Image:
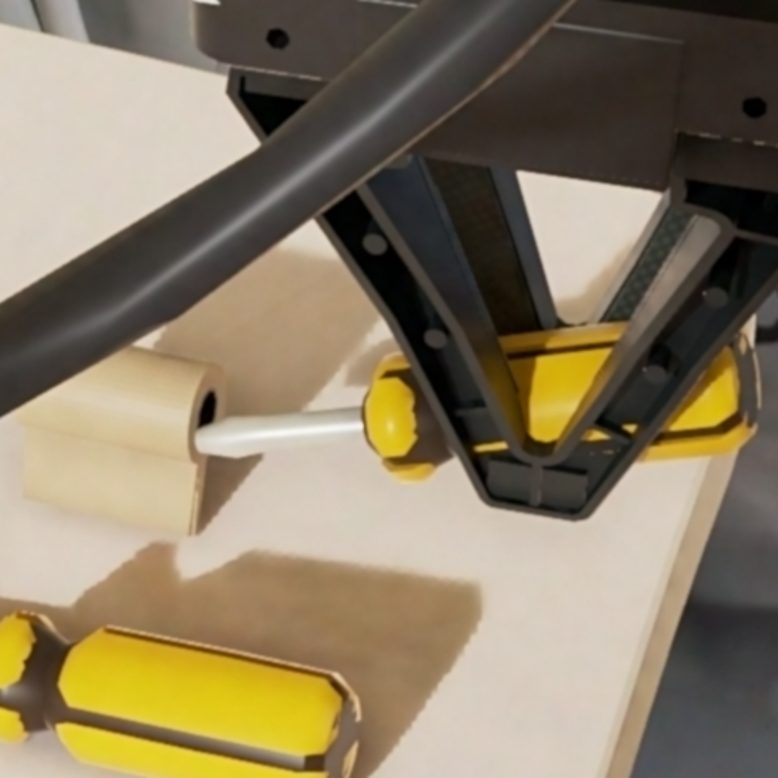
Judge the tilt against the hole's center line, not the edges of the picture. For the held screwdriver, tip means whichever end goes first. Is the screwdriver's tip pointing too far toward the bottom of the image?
Yes

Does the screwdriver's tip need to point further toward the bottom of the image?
No

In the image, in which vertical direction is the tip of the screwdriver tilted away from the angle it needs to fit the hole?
Down

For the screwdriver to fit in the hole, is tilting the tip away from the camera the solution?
No

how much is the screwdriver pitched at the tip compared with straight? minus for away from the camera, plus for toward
-7°

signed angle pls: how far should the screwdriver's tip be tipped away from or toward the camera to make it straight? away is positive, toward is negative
-7°

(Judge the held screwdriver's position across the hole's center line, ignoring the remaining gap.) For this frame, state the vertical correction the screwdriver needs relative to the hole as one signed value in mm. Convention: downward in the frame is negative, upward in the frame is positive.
+3.6 mm

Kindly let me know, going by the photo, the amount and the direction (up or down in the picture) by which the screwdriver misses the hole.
Down, 3.6 mm

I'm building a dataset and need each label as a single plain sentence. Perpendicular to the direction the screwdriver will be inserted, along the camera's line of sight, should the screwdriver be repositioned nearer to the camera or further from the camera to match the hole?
It should be repositioned further from the camera.

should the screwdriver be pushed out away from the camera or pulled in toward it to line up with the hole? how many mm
pushed out away from the camera, 4.1 mm
